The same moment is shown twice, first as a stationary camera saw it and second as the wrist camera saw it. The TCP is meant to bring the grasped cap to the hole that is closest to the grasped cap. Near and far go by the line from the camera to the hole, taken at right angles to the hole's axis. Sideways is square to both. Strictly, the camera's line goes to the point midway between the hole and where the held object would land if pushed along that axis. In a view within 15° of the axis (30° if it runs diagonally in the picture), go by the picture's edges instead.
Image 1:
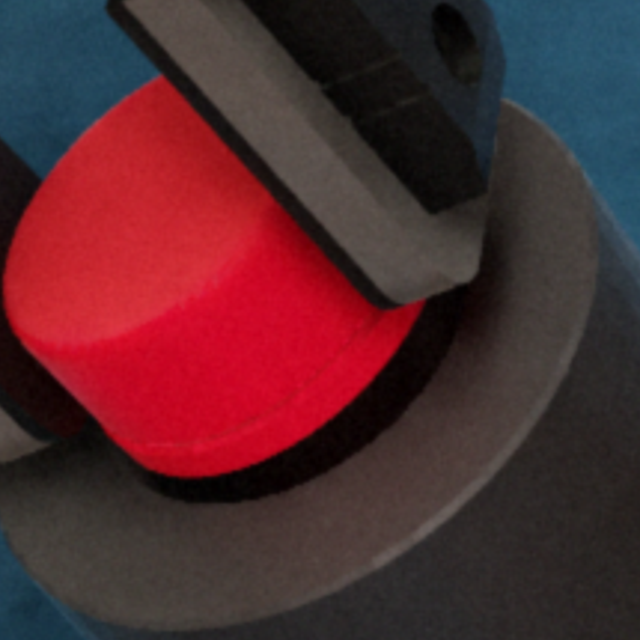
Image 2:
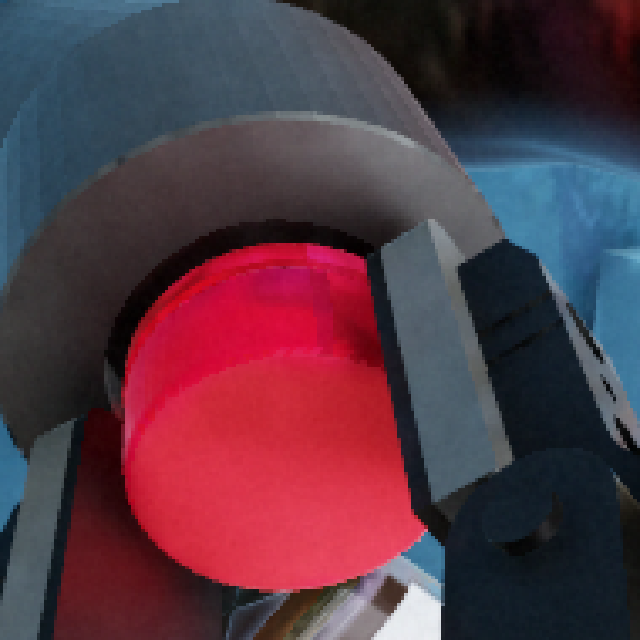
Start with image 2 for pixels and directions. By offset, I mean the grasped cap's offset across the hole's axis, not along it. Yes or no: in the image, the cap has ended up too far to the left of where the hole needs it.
No
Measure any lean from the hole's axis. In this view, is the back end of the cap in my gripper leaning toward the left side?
Yes
